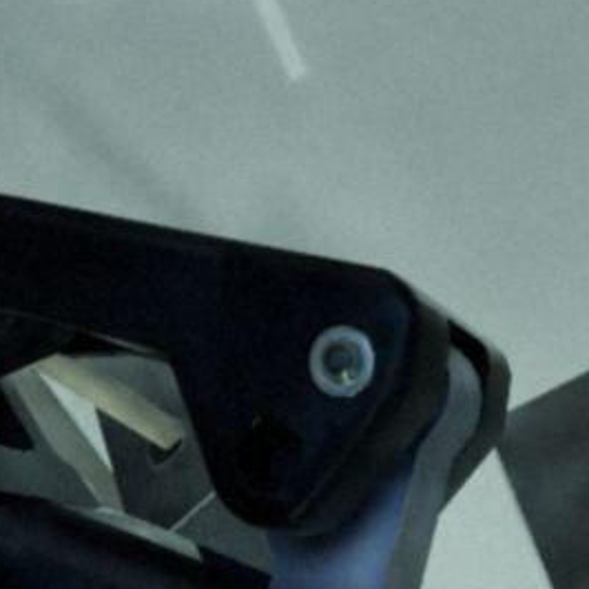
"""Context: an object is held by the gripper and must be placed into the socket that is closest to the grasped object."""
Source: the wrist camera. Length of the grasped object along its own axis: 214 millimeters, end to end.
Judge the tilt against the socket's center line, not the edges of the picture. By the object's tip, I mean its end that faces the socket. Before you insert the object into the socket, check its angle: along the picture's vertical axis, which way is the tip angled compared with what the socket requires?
Down
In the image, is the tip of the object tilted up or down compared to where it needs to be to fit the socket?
down
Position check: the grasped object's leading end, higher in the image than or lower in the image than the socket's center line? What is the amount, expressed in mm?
Higher, 2.0 mm
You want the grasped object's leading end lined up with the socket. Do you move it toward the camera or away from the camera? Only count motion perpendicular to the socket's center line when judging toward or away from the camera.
Away
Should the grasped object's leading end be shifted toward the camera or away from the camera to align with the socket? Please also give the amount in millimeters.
Away, 5.0 mm
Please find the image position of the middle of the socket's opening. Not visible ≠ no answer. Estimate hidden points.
(165, 444)
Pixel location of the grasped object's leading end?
(171, 435)
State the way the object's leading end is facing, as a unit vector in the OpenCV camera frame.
[0.66, 0.54, 0.52]
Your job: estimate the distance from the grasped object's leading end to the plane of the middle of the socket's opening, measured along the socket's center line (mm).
3.7 mm
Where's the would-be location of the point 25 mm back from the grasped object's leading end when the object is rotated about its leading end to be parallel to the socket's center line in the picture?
(72, 379)
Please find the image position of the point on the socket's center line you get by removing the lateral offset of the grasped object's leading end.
(151, 436)
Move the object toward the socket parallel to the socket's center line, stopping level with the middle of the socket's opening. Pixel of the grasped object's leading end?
(184, 443)
